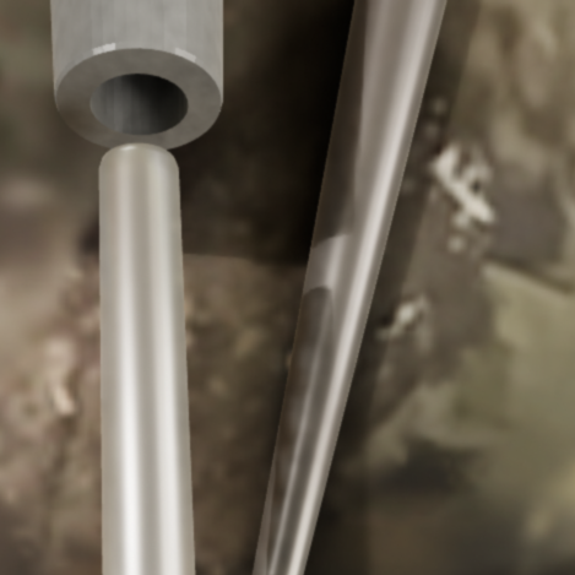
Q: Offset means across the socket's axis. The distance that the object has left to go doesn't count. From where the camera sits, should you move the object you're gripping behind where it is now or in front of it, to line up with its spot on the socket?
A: Behind

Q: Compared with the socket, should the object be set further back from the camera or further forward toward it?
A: Further back

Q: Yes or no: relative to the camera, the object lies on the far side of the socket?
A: No
